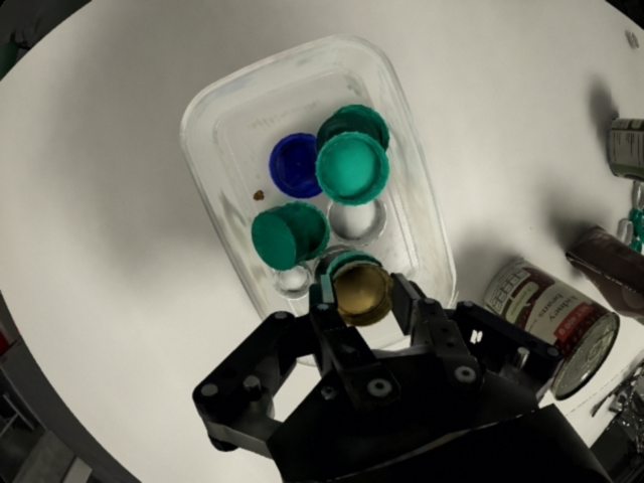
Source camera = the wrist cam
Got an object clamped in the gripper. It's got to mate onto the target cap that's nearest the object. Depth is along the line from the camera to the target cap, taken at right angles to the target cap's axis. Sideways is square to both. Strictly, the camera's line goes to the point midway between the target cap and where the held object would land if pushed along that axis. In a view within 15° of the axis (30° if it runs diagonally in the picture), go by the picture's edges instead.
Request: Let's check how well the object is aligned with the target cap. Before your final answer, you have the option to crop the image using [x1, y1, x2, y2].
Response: [290, 230, 400, 340]
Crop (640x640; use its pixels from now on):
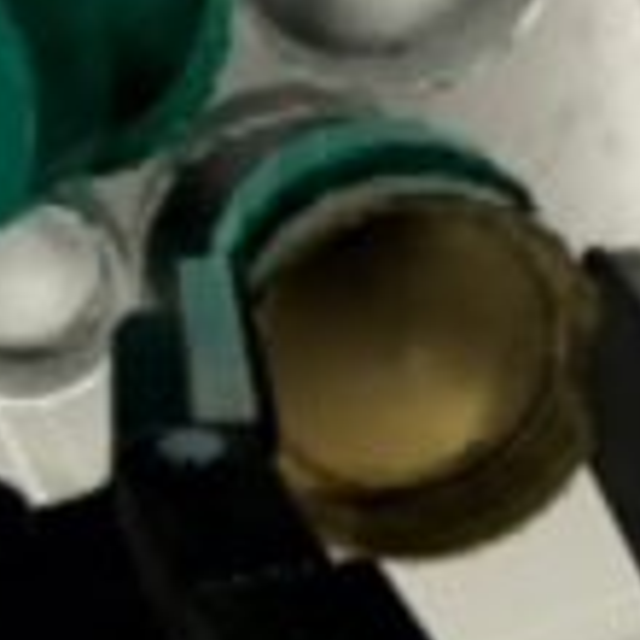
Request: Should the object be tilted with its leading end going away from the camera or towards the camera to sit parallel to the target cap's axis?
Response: Towards
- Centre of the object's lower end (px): (404,350)
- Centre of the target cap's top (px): (390,315)
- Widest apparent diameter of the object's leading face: 370 px
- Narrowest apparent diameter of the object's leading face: 339 px
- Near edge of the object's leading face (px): (338,183)
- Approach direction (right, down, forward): [-0.05, -0.29, 0.96]
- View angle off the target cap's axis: 28°
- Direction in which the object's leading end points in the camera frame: [-0.04, -0.17, 0.99]
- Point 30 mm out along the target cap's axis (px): (443,453)
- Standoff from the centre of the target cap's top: 8.3 mm
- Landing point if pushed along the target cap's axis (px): (390,317)
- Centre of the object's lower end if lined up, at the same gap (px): (403,349)
